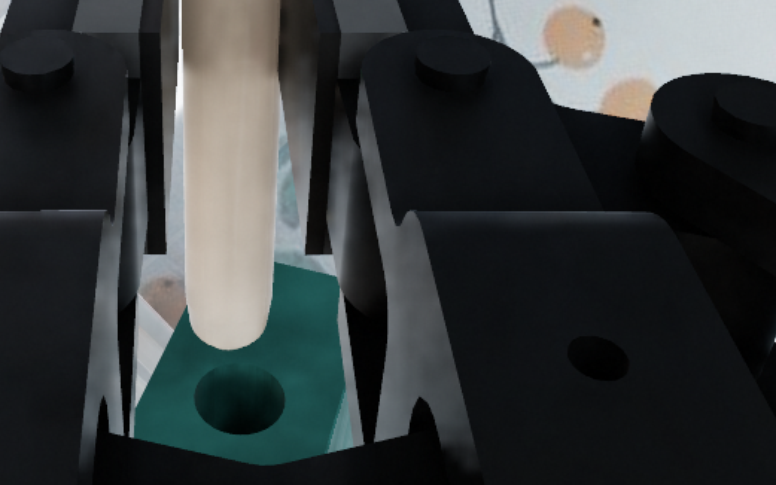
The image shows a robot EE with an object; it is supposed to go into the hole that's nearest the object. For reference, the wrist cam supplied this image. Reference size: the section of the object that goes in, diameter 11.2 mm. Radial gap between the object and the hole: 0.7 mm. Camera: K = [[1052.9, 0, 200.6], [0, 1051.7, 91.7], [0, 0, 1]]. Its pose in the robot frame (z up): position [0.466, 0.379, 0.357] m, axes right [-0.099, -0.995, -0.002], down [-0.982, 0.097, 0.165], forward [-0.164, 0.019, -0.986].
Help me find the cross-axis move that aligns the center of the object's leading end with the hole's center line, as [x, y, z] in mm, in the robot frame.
[-0.8, -1.7, 1.4]
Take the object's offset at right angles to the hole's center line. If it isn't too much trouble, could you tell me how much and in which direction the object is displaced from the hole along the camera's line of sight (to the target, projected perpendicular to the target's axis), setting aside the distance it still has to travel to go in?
1.5 mm away from the camera
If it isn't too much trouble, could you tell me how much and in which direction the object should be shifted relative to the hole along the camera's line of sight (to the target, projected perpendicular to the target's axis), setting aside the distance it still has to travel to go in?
1.5 mm toward the camera
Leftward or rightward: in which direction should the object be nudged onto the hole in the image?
Rightward
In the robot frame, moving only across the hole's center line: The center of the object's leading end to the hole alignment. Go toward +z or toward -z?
+z
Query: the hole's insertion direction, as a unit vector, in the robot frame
[-0.91, 0.10, -0.39]
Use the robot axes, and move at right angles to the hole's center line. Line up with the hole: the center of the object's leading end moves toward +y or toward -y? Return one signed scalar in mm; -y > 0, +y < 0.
1.7
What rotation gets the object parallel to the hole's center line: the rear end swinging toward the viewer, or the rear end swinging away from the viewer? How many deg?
0 deg
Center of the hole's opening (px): [239, 397]
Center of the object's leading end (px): [228, 336]
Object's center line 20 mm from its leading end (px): [229, 220]
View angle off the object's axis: 45 deg
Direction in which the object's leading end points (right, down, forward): [0.00, 0.84, 0.54]
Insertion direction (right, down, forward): [-0.01, 0.84, 0.54]
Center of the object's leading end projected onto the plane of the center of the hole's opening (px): [226, 388]
